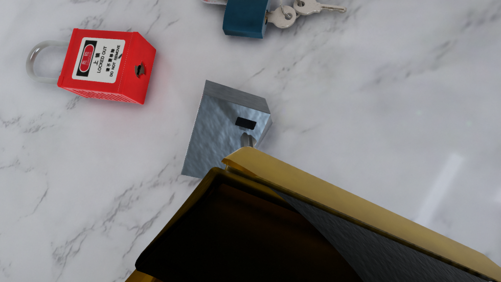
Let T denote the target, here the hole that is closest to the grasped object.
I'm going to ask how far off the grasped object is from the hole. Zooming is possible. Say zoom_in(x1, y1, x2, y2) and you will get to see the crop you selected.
zoom_in(210, 80, 310, 180)
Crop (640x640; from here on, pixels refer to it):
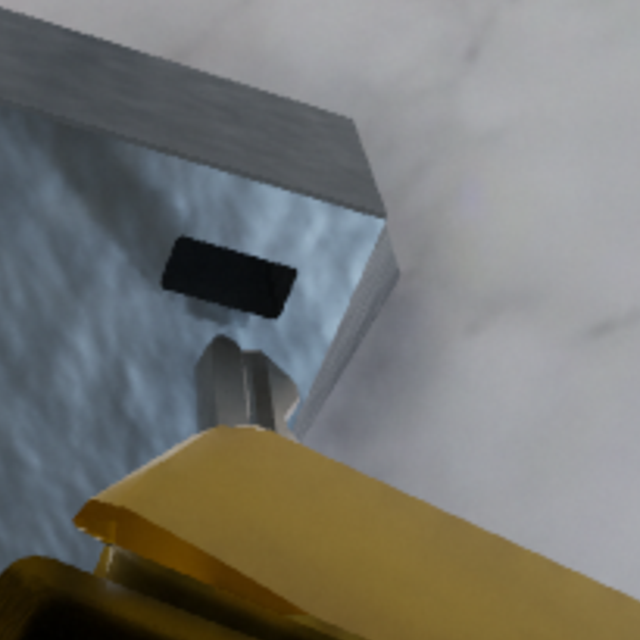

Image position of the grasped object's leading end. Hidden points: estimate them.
[237, 351]

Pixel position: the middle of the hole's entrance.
[229, 278]

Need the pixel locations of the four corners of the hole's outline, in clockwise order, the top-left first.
[177, 233], [300, 269], [278, 321], [157, 287]

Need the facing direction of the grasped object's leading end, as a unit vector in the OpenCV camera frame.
[-0.08, -0.55, 0.83]

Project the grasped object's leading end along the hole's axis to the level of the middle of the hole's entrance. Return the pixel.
[235, 333]

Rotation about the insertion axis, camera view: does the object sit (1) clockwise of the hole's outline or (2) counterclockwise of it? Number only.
1

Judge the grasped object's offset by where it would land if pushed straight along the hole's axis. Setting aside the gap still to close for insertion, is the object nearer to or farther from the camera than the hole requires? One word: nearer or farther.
farther
